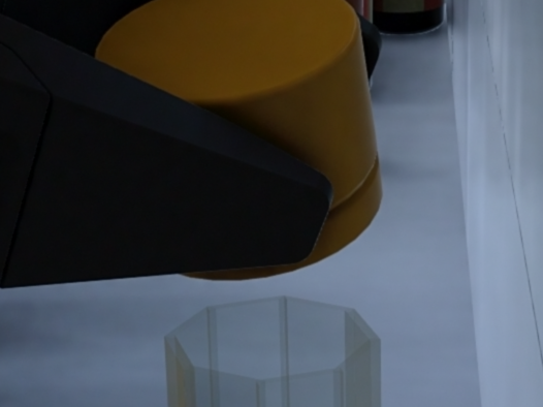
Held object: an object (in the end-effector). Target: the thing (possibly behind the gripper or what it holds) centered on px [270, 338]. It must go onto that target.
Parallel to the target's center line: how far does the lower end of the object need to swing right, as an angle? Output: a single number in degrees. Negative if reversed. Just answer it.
-7
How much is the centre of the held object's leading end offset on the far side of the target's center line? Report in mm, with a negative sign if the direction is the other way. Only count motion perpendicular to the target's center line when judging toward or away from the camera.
3
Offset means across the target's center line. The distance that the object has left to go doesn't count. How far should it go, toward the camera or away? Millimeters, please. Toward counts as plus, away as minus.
+3 mm
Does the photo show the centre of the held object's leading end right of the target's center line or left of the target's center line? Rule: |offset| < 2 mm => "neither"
neither
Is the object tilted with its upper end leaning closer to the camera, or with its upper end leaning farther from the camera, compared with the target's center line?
Closer
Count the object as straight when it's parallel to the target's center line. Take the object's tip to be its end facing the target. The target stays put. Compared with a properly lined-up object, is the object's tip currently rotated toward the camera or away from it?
The tip is rotated 12° away from the camera.
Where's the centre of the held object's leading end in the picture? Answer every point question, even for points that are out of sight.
[255, 208]
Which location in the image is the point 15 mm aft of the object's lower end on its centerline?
[237, 108]
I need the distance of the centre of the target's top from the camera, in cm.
23.9 cm
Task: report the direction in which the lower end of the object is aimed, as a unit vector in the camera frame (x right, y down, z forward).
[0.10, 0.84, 0.54]
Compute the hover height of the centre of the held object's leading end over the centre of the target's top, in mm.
17
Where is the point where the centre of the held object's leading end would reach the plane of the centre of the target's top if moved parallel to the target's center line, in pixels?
[259, 330]
